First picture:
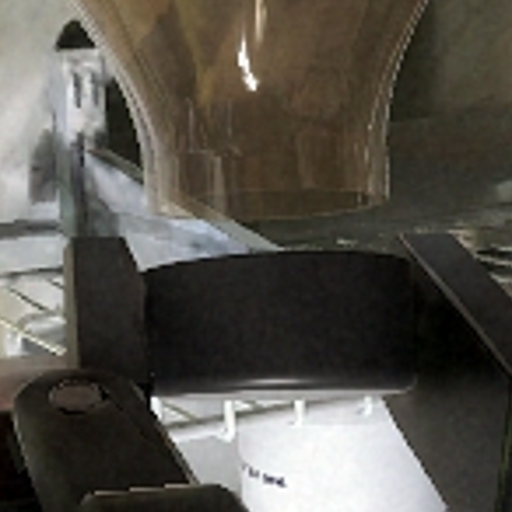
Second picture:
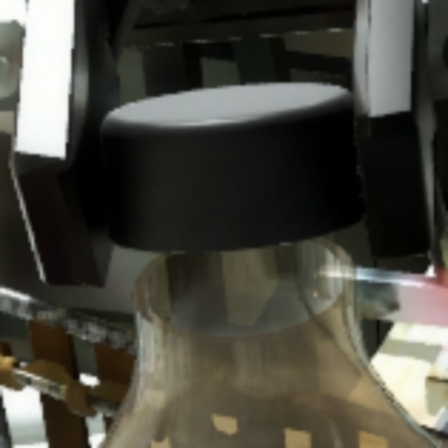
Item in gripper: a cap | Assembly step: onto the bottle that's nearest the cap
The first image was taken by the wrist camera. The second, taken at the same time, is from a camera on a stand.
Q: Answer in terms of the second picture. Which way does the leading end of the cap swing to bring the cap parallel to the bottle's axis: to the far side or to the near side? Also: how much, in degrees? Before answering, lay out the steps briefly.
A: If it were straight, the cap would be seen about 61° from end-on
It's seen about 79° from end-on
Its rear end leans 79 - 61 = 18° to the far side, so its leading end points to the near side
Answer: 18 degrees to the far side
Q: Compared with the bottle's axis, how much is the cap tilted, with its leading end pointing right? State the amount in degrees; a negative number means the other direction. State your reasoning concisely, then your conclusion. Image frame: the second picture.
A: Leading end at [239, 224]
10 mm back along its center line: [230, 137]
If it were straight, that would be at [232, 146]
The difference has a component of 0.8 px left
At about 8.95 px/mm, that's 0.8 / 8.95 = 0.1 mm
Its rear end leans asin(0.1 / 10) = 1° that way, so its leading end points right
Answer: 1
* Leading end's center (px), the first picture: [268, 269]
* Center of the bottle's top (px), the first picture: [266, 203]
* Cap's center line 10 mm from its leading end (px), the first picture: [274, 359]
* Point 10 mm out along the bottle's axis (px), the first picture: [270, 291]
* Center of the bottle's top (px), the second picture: [245, 282]
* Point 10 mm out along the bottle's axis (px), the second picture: [239, 206]
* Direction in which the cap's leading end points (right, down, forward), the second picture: [0.09, 0.97, 0.24]
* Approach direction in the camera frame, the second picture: [0.05, 0.85, 0.52]
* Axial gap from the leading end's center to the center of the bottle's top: 7.4 mm
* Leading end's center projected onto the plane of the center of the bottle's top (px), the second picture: [244, 280]
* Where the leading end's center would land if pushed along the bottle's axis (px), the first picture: [265, 204]
